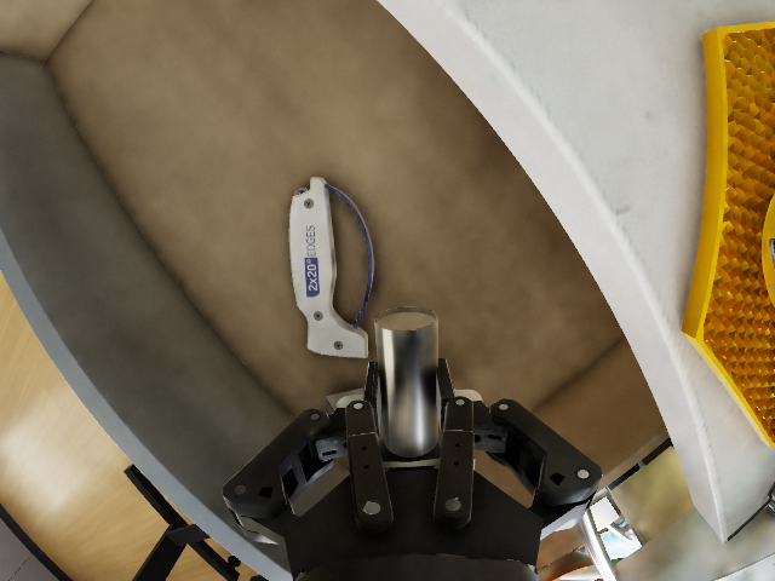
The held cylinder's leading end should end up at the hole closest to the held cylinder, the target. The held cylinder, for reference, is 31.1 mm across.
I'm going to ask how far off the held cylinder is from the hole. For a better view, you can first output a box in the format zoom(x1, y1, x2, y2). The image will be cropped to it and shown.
zoom(280, 210, 560, 490)
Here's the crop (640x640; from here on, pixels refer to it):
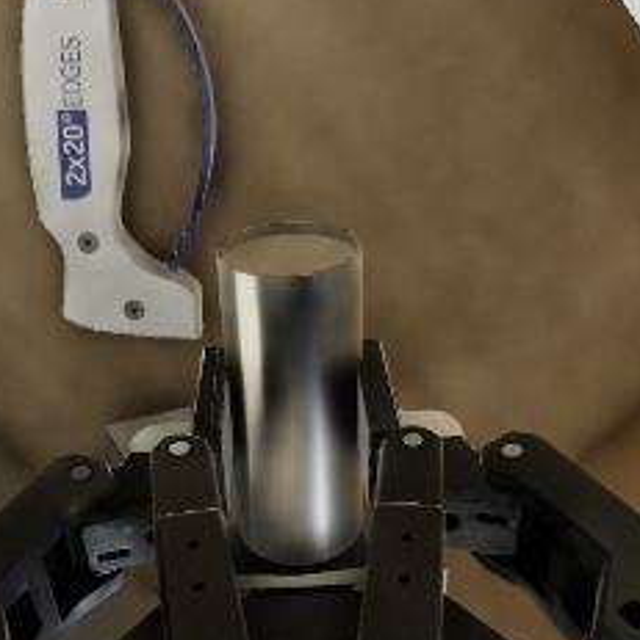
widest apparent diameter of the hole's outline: 133 px
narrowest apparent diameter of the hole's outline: 77 px
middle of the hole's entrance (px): (291, 548)
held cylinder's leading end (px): (300, 524)
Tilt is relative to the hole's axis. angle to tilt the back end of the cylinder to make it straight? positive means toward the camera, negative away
-5°
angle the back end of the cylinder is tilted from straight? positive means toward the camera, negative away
+5°
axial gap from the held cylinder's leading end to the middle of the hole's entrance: 6.4 mm
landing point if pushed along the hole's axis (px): (301, 544)
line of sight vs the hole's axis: 53°
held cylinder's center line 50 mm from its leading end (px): (293, 358)
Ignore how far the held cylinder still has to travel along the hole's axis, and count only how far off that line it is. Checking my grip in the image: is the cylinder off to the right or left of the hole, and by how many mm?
Right, 2.5 mm
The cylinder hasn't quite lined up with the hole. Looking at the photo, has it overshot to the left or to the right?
It has overshot to the right.
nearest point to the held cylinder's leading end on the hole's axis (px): (290, 529)
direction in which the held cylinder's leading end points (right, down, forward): [0.06, 0.95, 0.31]
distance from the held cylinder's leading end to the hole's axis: 3.1 mm
